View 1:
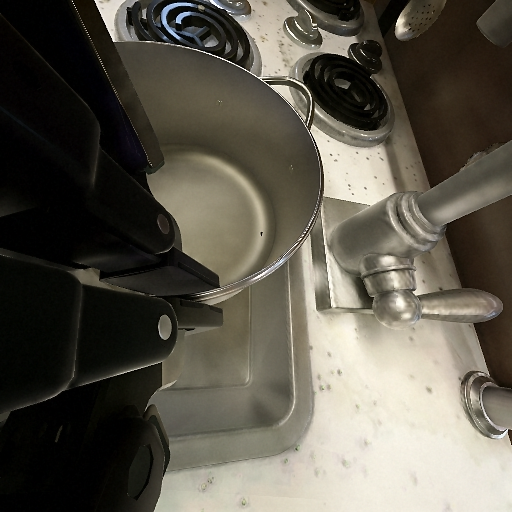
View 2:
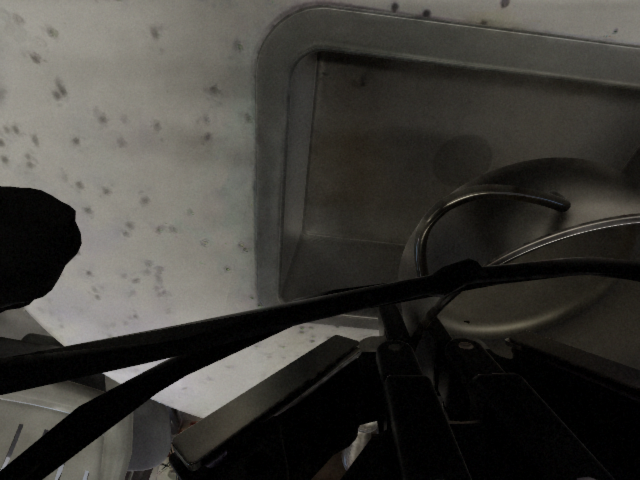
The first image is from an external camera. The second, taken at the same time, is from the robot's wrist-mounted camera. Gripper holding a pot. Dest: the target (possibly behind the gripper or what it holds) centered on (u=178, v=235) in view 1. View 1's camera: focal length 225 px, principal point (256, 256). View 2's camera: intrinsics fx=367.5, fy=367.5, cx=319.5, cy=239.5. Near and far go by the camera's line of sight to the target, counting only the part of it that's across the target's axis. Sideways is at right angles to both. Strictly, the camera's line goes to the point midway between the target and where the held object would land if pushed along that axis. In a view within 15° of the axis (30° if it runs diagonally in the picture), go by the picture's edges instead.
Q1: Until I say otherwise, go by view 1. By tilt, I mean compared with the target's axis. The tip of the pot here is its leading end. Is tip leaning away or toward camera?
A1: toward

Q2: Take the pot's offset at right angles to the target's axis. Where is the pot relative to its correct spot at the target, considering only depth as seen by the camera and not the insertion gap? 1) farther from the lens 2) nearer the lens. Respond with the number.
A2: 1

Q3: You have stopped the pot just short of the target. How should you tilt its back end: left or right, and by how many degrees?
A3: Right, 3.8°

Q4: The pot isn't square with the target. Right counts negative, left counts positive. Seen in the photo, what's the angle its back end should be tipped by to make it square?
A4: -3.8°

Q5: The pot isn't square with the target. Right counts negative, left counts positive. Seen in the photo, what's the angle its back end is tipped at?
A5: 3.8°

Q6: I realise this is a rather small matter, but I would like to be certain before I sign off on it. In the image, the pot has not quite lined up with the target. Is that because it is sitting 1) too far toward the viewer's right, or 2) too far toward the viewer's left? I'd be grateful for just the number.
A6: 1

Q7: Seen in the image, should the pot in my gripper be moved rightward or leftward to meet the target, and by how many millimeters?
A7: Leftward, 5.4 mm
